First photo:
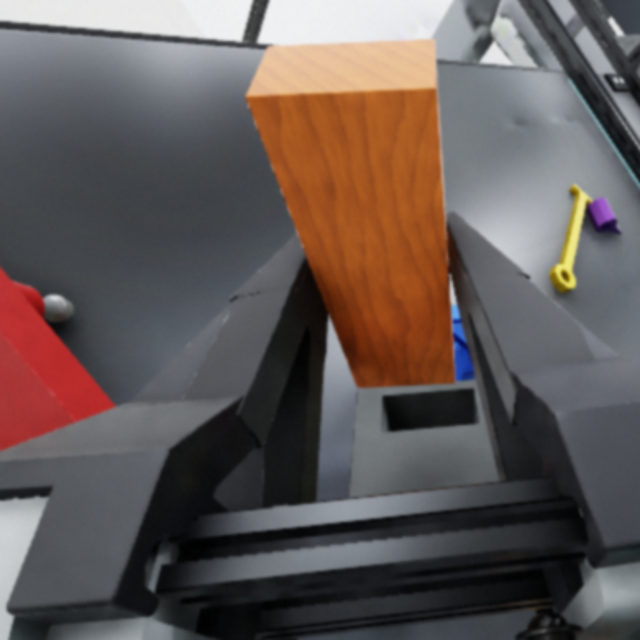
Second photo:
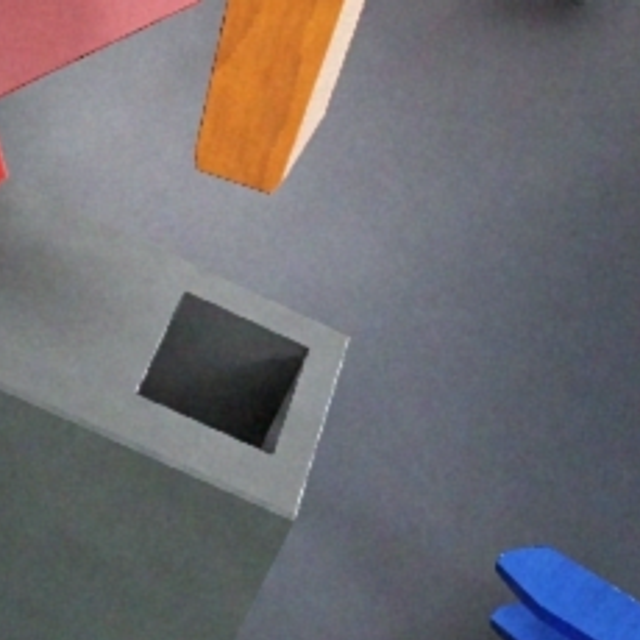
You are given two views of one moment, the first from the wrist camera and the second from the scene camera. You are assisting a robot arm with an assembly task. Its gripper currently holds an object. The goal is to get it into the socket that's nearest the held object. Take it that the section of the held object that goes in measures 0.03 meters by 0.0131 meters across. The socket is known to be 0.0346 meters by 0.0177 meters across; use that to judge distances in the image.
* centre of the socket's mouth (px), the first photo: (429, 409)
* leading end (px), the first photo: (407, 374)
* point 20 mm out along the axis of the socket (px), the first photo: (424, 369)
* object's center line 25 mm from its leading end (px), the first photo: (396, 318)
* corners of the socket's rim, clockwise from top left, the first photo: (382, 395), (474, 387), (479, 423), (380, 432)
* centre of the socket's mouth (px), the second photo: (226, 369)
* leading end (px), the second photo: (257, 147)
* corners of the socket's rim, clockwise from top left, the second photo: (184, 289), (309, 347), (273, 456), (134, 393)
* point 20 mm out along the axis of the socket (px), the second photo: (292, 232)
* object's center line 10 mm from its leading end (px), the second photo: (279, 71)
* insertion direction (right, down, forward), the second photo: [-0.45, 0.82, 0.35]
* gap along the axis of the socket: 26.1 mm
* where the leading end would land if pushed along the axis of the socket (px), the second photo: (173, 326)
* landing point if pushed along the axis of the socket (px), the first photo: (415, 427)
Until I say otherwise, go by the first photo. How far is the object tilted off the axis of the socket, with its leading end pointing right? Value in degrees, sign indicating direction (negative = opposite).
1
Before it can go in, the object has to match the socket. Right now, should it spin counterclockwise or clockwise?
counterclockwise
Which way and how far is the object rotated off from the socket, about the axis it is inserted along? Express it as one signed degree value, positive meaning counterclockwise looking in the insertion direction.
-3°
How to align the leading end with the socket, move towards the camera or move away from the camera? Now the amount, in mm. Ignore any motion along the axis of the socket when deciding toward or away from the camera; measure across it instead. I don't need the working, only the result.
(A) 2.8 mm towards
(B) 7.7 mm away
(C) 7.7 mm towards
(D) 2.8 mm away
B
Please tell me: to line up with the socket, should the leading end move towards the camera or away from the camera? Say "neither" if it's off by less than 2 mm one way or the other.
away
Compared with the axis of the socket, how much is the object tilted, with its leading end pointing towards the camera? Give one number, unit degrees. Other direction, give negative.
-9
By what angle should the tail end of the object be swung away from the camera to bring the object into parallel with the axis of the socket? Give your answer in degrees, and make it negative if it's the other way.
9
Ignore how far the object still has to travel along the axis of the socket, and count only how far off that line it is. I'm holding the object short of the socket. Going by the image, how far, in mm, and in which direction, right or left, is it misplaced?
5.8 mm, left
